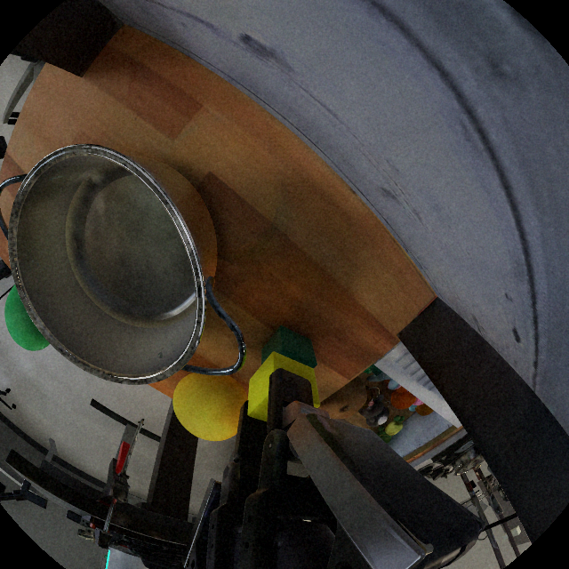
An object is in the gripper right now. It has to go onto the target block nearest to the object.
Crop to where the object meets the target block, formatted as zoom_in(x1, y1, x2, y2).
zoom_in(240, 280, 370, 410)
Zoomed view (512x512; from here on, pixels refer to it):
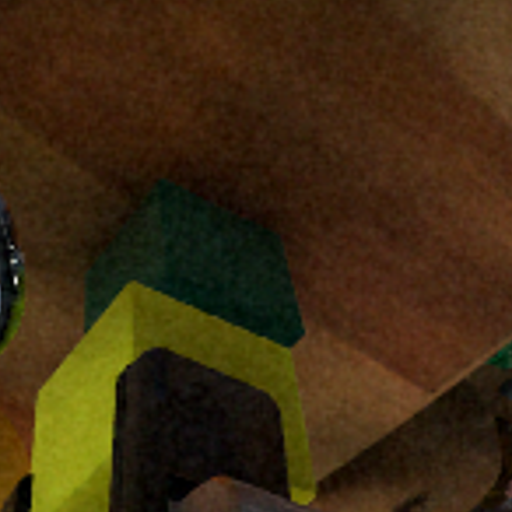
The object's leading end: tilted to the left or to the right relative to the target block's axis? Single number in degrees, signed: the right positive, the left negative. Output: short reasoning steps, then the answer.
Leading end at [162, 371]
10 mm back along its center line: [164, 419]
If it were straight, that would be at [166, 419]
The difference has a component of 1.7 px to the left
At about 6.76 px/mm, that's 1.7 / 6.76 = 0.3 mm
Its tail end leans asin(0.3 / 10) = 2° that way, so its leading end points to the right
Answer: 2
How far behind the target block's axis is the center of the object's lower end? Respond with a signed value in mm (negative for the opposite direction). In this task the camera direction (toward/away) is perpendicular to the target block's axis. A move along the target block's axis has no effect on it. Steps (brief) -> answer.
Leading end at [162, 371], target block at [194, 358]
Gap along the axis ≈ 16.0 mm
Pushed straight on, it lands at [156, 303]
Its miss has a component of 58.1 px toward the viewer
Scale that way ≈ 4.07 px/mm
Offset = 58.1 / 4.07 = 14.3 mm
Answer: -14.3
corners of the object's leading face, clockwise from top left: [130, 275], [293, 346], [189, 450], [35, 391]
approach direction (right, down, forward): [-0.07, -0.43, 0.90]
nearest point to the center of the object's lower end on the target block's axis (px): [202, 425]
